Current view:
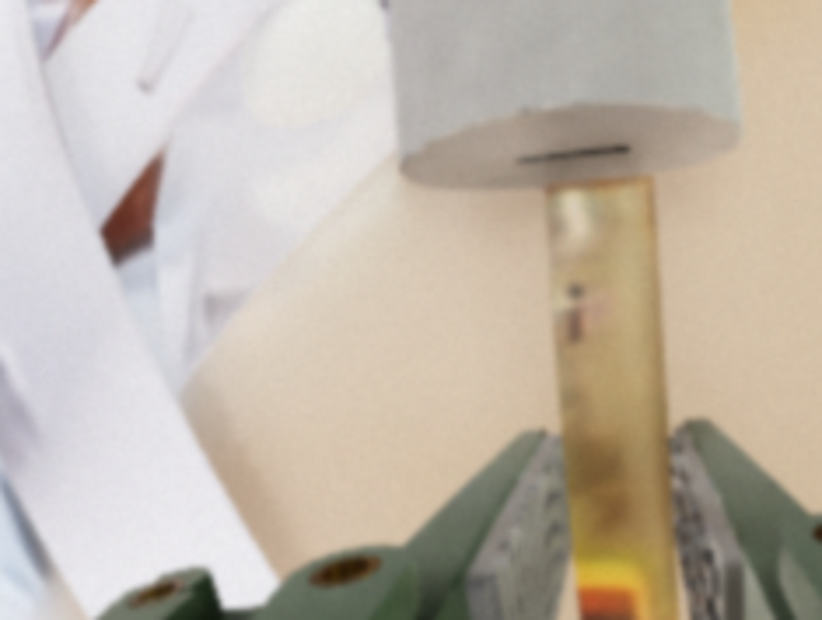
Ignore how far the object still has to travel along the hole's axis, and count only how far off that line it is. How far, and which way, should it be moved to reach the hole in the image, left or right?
4.2 mm left
